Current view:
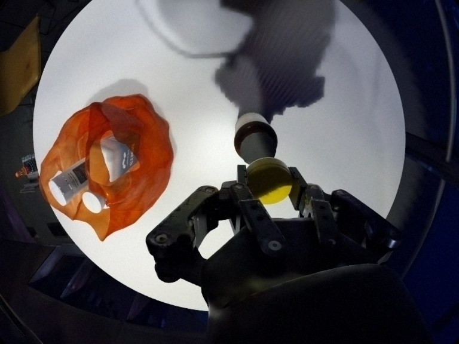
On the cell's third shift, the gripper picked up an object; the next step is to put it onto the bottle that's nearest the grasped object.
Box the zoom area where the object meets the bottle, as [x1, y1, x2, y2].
[210, 80, 330, 200]
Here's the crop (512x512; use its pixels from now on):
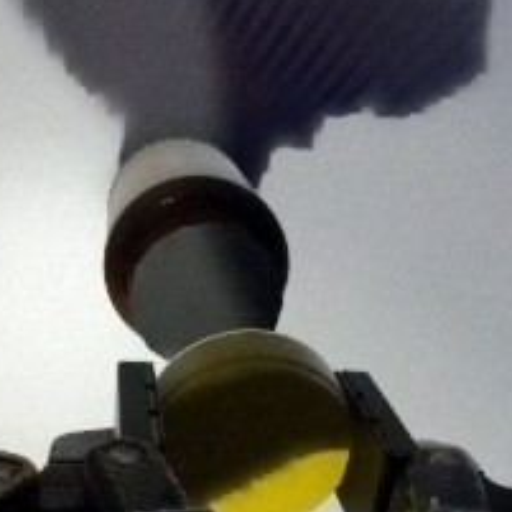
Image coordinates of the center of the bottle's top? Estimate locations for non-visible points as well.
(207, 299)
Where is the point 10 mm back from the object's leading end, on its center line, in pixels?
(249, 445)
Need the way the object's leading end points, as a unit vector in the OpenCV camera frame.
[0.03, -0.60, 0.80]
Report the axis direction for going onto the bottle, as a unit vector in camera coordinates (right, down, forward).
[0.04, -0.42, 0.91]
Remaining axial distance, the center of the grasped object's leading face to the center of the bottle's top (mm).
36.5 mm
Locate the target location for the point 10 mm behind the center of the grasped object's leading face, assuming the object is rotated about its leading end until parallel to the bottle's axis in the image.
(250, 436)
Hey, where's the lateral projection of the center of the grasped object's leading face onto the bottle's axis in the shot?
(225, 359)
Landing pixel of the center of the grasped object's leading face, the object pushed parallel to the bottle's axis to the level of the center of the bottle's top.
(223, 345)
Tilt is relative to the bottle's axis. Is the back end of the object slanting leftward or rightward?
It slants leftward.
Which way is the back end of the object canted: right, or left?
It's canted left.
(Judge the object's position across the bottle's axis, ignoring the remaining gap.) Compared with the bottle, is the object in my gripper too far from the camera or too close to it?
It's too far from the camera.
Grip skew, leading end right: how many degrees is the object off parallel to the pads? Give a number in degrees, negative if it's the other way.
0
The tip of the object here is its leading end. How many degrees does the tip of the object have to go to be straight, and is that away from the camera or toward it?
11°, away from the camera
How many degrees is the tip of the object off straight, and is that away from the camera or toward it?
11°, toward the camera
